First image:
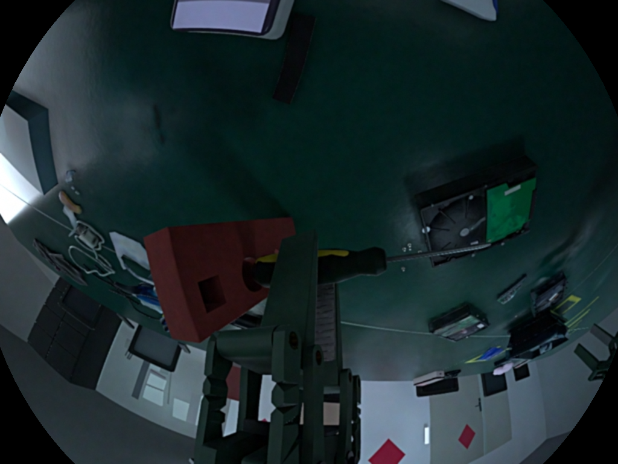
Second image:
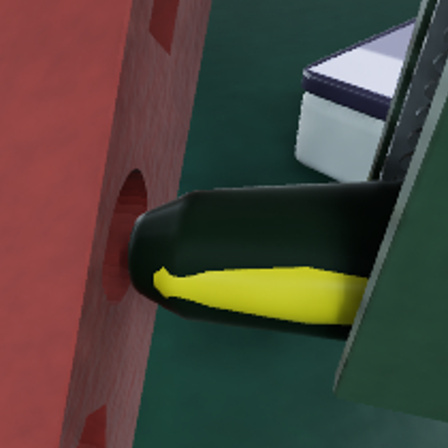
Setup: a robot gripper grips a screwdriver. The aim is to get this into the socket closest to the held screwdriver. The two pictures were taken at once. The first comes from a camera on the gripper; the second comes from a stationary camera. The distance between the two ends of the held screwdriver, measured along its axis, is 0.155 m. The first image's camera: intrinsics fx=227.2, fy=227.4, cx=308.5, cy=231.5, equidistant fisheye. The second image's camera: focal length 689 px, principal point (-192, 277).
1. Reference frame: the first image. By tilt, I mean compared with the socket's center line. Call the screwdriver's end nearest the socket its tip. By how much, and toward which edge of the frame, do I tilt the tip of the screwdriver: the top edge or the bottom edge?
4° toward the bottom edge

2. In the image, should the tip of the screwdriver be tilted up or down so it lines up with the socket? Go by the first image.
down

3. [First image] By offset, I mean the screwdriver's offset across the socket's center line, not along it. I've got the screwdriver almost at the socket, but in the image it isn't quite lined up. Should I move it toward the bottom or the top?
bottom

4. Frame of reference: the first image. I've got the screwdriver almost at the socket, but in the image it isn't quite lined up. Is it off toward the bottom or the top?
top

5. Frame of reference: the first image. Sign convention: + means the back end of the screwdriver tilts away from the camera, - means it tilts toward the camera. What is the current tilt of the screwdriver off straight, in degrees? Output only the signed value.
-5

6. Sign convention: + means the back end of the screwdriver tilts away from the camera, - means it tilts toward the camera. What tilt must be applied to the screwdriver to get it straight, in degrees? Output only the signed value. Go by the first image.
+5

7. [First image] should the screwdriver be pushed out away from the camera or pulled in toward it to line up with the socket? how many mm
pulled in toward the camera, 2.3 mm
